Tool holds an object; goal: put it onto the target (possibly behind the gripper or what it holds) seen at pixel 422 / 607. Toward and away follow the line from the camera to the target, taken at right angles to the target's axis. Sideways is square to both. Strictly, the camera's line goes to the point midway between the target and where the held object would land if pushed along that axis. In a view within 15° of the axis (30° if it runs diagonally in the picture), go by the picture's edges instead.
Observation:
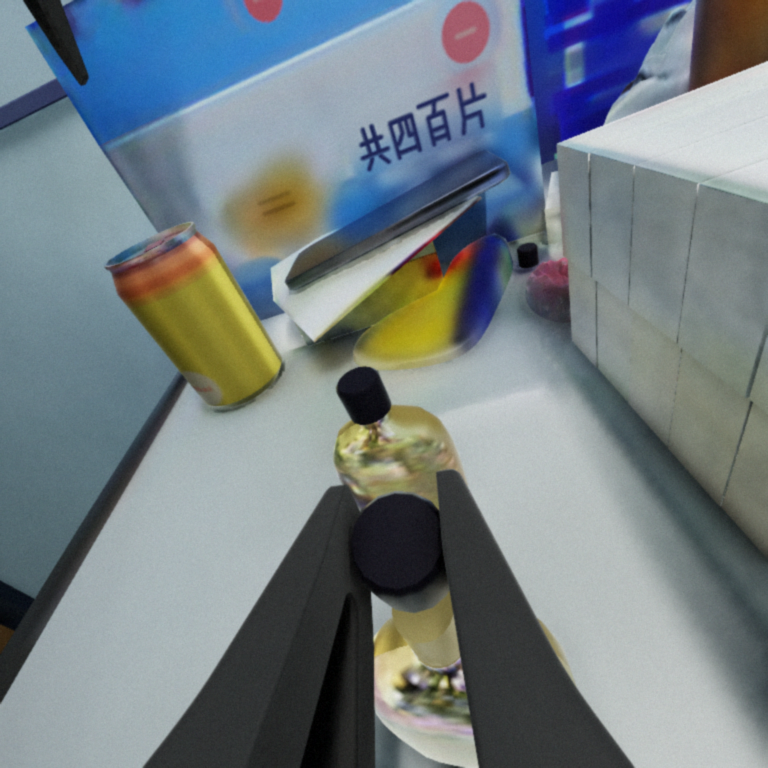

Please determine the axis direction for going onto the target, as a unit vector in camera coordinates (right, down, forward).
[0.33, 0.75, 0.58]
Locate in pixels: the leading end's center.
(411, 562)
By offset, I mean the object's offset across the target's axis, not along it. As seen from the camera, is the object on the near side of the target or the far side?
far
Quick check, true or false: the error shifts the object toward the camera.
False
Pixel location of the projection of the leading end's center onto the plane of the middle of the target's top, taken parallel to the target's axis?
(427, 589)
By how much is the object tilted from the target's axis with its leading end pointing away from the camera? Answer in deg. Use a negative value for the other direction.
16
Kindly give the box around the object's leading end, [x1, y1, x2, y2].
[368, 518, 456, 613]
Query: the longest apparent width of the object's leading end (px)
95
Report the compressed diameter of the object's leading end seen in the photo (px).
87
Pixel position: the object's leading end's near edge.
(438, 604)
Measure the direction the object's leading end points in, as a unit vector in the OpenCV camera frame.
[0.21, 0.59, 0.78]
